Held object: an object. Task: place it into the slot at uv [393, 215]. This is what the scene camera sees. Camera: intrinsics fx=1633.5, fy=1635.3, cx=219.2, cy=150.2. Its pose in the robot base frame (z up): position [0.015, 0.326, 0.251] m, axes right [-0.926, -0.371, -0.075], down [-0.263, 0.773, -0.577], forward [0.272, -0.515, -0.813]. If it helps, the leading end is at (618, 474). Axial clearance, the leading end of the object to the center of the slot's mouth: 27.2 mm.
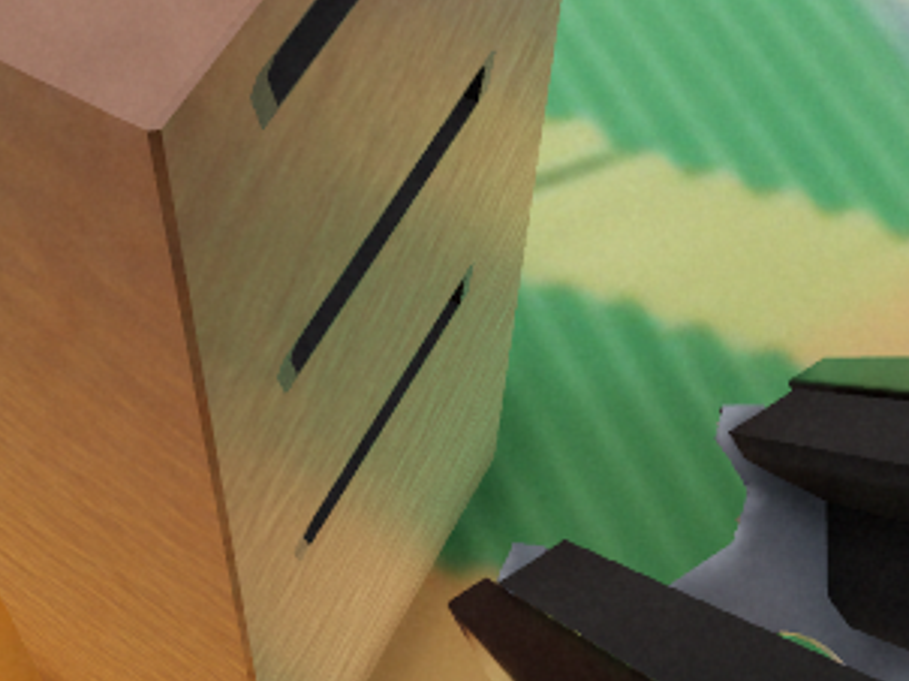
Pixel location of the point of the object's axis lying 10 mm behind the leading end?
(683, 567)
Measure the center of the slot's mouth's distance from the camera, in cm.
15.3 cm
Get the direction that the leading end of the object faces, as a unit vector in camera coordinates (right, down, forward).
[-0.52, -0.78, 0.34]
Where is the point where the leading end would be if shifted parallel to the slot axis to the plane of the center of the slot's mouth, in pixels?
(364, 345)
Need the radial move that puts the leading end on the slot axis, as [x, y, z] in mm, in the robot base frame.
[-1.0, -5.4, 16.6]
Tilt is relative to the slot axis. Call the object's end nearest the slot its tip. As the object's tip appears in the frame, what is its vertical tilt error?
Tip tilted up
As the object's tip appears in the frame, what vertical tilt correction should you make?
Tip tilted down
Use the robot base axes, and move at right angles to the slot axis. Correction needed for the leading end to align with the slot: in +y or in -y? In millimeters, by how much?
5 mm -y
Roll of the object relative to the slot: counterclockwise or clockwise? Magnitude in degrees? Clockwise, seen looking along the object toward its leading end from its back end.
9.9° counterclockwise
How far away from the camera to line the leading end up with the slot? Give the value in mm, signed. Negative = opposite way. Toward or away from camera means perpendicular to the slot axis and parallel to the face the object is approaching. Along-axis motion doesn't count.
-12
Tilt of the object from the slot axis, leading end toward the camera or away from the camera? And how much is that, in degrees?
0.5° away
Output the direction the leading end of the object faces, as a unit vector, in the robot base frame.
[0.78, -0.59, 0.22]
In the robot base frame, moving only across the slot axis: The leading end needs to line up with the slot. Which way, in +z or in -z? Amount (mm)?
17 mm +z
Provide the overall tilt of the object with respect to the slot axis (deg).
29.1
